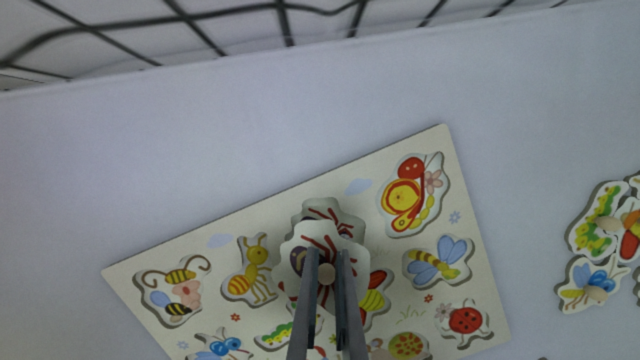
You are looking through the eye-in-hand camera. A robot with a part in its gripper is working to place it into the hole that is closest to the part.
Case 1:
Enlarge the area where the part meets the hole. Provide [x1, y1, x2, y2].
[220, 150, 430, 360]
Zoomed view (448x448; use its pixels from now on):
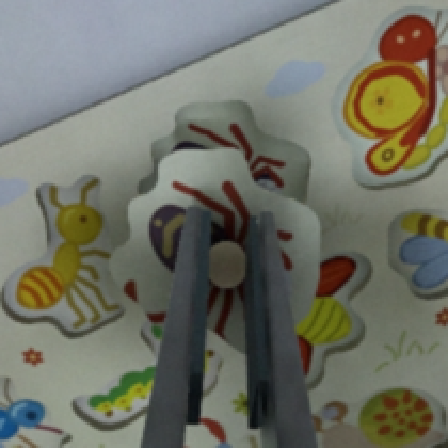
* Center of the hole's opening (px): [226, 179]
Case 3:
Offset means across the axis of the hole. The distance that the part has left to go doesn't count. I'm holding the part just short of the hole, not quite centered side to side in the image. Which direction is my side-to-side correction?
Rightward.
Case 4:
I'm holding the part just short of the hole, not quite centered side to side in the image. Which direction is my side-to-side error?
Leftward.
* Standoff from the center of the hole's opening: 31.4 mm
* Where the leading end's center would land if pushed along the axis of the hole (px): [214, 197]
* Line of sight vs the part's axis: 17°
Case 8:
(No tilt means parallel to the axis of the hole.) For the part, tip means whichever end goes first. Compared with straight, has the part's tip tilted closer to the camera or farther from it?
Farther from the camera.
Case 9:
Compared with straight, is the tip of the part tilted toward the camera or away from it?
The tip is tilted 19° away from the camera.
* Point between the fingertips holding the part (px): [227, 237]
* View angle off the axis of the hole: 28°
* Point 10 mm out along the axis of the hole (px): [227, 192]
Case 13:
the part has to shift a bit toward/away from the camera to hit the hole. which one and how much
toward, 6.9 mm
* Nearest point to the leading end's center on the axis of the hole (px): [231, 228]
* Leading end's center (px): [216, 249]
